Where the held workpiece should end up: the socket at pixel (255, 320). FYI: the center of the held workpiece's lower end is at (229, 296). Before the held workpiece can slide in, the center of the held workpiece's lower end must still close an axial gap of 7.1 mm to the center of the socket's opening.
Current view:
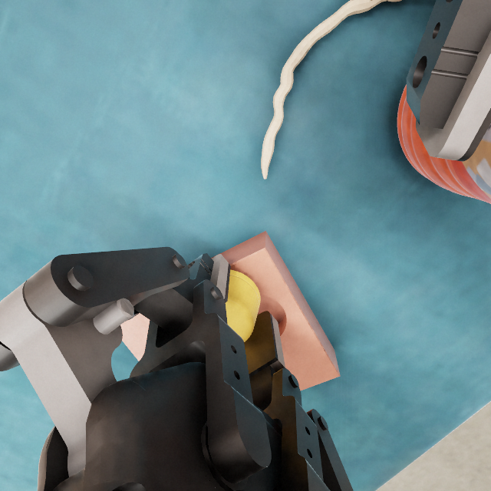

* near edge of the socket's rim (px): (259, 294)
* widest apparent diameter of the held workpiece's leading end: 63 px
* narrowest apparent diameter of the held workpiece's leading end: 50 px
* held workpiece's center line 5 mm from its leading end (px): (226, 302)
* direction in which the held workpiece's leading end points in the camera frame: [0.17, -0.46, 0.87]
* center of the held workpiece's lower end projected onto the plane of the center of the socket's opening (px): (230, 289)
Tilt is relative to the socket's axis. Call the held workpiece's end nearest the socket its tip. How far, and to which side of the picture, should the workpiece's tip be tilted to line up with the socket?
5° to the left
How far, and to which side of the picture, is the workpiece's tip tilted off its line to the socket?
5° to the right
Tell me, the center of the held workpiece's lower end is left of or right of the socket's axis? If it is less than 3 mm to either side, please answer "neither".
left
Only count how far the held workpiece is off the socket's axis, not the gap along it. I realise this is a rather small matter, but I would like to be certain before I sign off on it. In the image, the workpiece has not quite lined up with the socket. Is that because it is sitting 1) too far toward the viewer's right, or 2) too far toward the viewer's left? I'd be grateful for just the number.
2
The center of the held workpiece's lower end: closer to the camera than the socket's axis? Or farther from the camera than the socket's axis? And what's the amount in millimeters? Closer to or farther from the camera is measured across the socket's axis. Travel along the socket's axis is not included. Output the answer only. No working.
closer, 16.3 mm
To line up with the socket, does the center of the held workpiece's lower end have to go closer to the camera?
no
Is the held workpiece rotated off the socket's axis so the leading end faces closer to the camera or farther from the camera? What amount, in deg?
closer, 5°
